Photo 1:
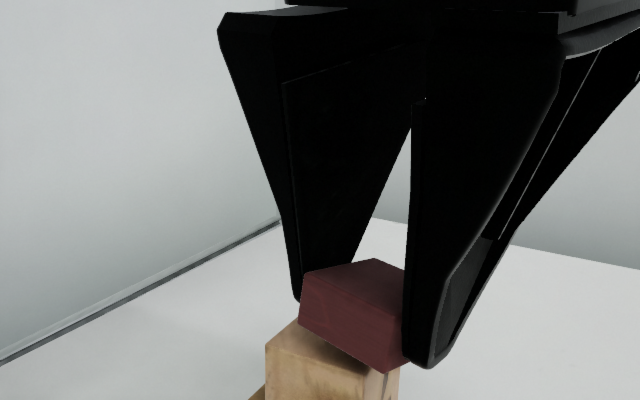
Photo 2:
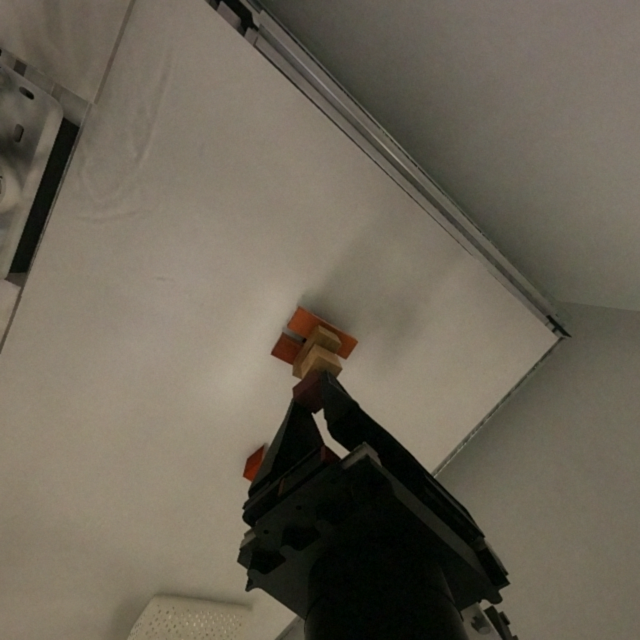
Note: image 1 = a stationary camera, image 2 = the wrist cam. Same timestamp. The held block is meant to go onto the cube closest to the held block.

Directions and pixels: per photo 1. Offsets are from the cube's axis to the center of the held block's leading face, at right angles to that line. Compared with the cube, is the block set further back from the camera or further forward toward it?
Further forward
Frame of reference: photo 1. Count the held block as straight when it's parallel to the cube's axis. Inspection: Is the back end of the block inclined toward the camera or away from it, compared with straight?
The back end is inclined 5° away from the camera.
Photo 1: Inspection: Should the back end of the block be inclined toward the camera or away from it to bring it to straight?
The back end should be inclined 5° toward the camera.
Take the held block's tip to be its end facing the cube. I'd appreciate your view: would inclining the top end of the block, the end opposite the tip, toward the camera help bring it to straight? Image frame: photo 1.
Yes
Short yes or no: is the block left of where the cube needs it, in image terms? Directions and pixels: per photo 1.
No
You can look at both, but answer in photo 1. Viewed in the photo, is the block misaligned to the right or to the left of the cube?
Right
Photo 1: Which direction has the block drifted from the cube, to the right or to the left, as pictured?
It has drifted to the right.
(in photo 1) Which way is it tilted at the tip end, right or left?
left
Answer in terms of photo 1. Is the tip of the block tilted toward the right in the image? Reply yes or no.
no
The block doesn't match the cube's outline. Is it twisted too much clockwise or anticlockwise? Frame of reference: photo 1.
clockwise
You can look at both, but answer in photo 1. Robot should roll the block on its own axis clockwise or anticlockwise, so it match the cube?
anticlockwise
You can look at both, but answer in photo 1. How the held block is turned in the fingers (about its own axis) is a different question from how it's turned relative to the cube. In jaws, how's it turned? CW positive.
+2°
